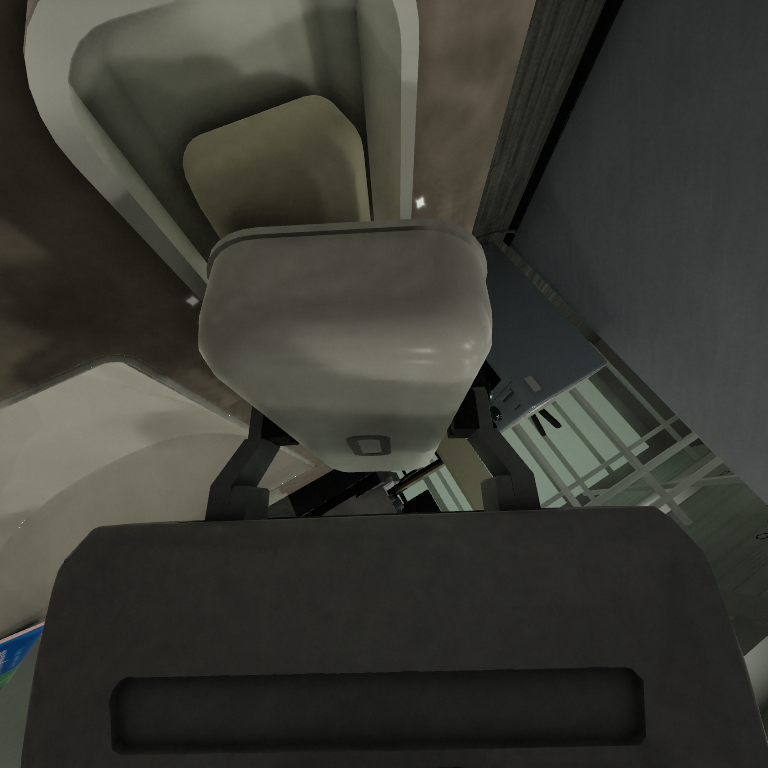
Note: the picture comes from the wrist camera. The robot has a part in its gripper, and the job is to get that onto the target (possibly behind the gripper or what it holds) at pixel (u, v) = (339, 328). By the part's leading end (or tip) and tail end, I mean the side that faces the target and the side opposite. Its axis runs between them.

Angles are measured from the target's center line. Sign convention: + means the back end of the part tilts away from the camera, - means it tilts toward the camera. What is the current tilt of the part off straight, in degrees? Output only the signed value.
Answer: -6
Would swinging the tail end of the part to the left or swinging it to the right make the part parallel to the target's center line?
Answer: Right
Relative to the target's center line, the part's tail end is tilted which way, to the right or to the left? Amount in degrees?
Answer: Left, 27°
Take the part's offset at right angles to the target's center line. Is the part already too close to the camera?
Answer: No
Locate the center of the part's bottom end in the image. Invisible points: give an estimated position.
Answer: (369,383)
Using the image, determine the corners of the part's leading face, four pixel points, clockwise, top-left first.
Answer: (173,231), (505,213), (429,430), (330,433)
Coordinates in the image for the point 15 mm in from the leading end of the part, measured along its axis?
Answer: (370,417)
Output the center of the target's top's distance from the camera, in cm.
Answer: 12.7 cm
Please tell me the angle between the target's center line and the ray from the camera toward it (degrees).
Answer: 57°
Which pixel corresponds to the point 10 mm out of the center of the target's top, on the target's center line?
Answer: (350,347)
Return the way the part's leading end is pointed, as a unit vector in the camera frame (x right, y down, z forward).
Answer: [-0.03, -0.91, 0.40]
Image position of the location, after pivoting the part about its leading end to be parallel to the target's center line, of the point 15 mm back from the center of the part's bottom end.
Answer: (387,412)
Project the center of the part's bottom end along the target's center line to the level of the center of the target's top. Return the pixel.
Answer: (348,347)
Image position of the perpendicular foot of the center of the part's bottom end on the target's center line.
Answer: (362,368)
